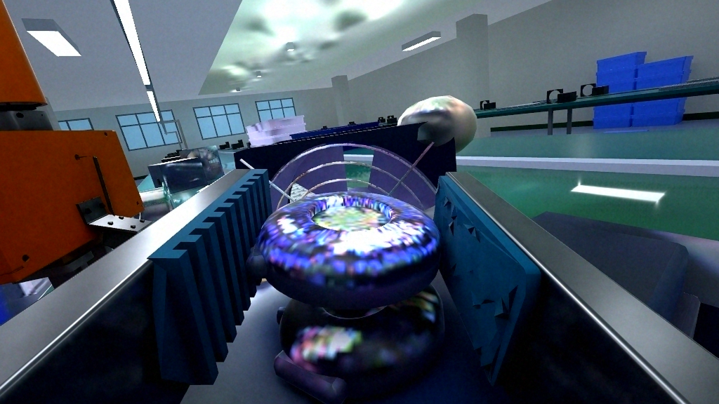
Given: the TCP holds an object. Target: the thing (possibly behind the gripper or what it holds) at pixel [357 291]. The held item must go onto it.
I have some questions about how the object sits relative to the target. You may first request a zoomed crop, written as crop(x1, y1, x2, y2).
crop(230, 140, 490, 400)
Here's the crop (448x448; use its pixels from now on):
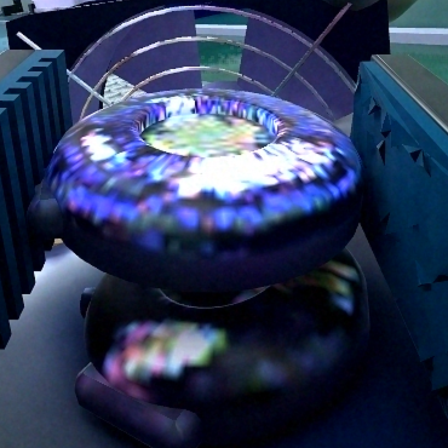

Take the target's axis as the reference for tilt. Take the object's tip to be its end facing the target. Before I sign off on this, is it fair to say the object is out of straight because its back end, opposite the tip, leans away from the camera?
No

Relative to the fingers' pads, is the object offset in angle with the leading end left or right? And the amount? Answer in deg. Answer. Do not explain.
0 degrees
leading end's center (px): x=207, y=196
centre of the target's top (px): x=219, y=261
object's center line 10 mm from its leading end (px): x=208, y=136
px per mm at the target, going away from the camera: 3.6
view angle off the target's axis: 57 degrees
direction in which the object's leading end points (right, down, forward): [-0.03, 0.94, 0.35]
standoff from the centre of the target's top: 11.8 mm
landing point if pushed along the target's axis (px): x=219, y=263
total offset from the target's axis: 0.4 mm
